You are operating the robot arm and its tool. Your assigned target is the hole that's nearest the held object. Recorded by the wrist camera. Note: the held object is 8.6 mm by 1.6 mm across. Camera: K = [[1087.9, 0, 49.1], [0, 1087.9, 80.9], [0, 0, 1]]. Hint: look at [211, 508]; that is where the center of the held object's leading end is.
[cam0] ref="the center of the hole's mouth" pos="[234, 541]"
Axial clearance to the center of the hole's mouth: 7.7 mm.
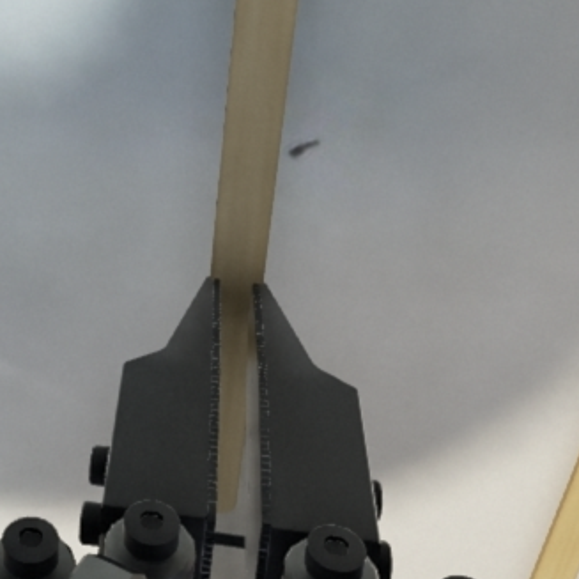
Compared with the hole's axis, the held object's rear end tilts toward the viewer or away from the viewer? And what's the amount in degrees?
4.9° away
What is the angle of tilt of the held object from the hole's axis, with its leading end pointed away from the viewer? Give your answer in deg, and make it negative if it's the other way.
-4.9
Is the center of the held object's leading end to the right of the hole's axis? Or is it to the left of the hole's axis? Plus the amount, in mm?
5 mm left
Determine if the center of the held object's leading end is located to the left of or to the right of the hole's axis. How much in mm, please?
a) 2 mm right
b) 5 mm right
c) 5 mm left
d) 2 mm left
c
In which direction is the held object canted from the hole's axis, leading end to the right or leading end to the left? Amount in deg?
0.7° right
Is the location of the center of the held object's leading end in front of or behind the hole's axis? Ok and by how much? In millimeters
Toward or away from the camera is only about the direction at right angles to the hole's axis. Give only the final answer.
0 mm
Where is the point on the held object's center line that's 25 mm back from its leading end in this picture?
[222, 408]
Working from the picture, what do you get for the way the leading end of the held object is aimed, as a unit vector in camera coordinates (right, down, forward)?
[-0.01, 0.89, 0.46]
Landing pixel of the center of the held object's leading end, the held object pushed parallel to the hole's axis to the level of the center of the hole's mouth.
[208, 533]
